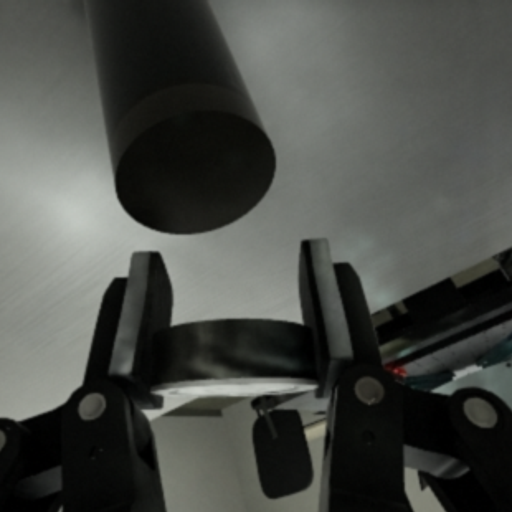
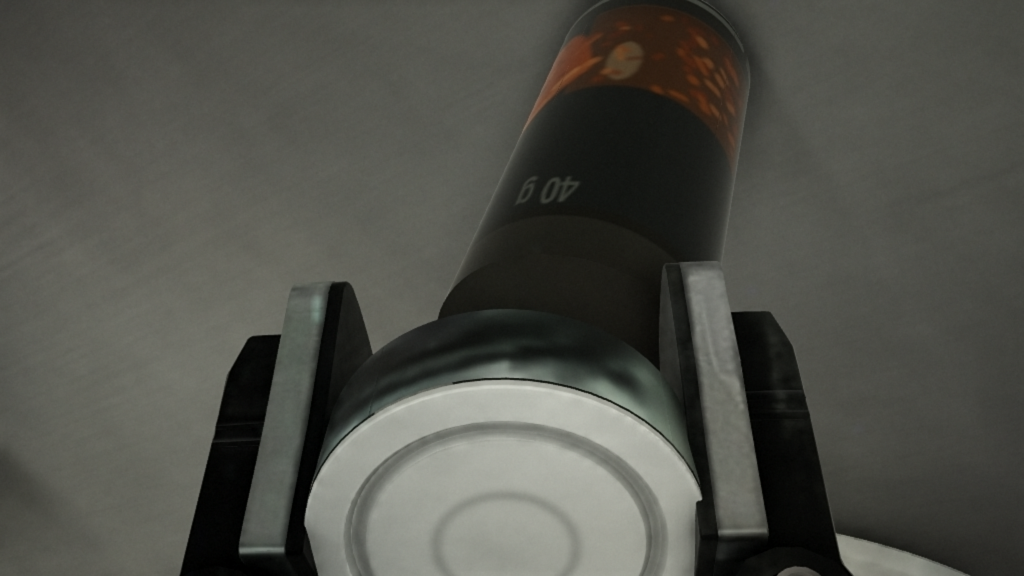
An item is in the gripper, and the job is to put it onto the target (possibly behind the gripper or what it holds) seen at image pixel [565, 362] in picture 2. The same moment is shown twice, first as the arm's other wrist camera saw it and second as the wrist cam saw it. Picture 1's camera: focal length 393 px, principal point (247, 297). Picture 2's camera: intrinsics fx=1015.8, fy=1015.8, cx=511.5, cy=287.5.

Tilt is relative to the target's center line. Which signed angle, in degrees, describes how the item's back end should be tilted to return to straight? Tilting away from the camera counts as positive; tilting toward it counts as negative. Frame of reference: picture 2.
+13°

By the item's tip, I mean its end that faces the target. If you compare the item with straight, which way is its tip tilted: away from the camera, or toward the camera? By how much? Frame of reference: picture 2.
Away from the camera, 13 degrees

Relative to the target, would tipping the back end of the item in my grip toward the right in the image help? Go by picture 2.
No

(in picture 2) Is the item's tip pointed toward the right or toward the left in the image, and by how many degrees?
Toward the left, 11°

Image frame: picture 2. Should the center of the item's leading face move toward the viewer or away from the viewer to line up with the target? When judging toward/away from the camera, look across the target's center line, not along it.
Away
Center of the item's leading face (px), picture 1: (233, 338)
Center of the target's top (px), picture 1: (199, 183)
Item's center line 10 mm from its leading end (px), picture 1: (234, 378)
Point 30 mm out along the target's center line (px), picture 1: (229, 283)
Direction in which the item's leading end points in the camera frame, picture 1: [-0.04, -0.95, 0.30]
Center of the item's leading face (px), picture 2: (508, 465)
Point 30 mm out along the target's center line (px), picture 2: (515, 525)
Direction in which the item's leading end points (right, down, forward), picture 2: [0.02, -0.51, 0.86]
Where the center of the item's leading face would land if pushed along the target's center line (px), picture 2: (574, 266)
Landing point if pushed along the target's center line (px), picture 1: (202, 229)

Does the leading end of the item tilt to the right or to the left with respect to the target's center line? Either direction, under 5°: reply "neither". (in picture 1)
Right

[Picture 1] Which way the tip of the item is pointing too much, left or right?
It points too much to the right.
